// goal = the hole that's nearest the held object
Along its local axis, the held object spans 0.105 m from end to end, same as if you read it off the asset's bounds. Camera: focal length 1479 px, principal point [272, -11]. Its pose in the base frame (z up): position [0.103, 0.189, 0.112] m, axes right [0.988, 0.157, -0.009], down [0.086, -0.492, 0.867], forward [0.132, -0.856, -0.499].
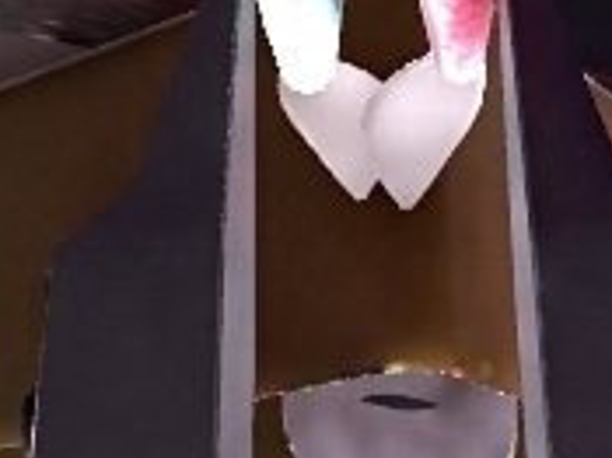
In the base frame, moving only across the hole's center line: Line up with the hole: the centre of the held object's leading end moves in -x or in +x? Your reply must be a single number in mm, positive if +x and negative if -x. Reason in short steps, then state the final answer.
Move right ≈ -2.4 mm, along [0.96, 0.27, -0.01]
Move down in the image ≈ -0.3 mm, along [0.01, 0.00, 1.00]
x: -2.4 × 0.96 + -0.3 × 0.01 = -2.3 mm
So: -2.3
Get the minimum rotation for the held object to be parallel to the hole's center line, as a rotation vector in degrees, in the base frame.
[1, 0, 1]
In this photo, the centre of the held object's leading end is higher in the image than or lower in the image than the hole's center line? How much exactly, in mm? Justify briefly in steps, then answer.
Leading end at [383, 204], hole at [398, 402]
Gap along the axis ≈ 92.1 mm
Pushed straight in, it lands at [412, 403]
Its miss has a component of 1.9 px down in the image
Scale that way ≈ 5.87 px/mm
Offset = 1.9 / 5.87 = 0.3 mm
So: 0.3 mm lower
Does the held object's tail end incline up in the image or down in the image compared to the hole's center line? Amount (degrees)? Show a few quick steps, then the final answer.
Leading end at [383, 204]
30 mm back along its center line: [374, 88]
If it were straight, that would be at [367, 93]
The difference has a component of 4.4 px up in the image
At about 8.96 px/mm, that's 4.4 / 8.96 = 0.5 mm
Its tail end leans asin(0.5 / 30) = 1° that way, so its leading end points down in the image
So: 1° up
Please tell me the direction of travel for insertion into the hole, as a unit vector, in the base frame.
[0.27, -0.96, 0.00]
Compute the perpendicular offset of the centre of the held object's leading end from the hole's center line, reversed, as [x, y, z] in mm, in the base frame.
[-2.3, -0.7, -0.3]
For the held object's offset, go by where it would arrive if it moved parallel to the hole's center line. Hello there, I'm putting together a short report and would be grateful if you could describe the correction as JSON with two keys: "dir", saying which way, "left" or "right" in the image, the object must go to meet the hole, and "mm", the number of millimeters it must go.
{"dir": "left", "mm": 2.4}
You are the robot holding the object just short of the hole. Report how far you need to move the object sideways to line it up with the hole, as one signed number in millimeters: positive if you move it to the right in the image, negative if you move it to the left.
-2.4 mm
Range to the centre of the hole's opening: 26.5 cm
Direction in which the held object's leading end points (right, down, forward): [0.09, 0.51, 0.85]
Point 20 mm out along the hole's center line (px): [393, 370]
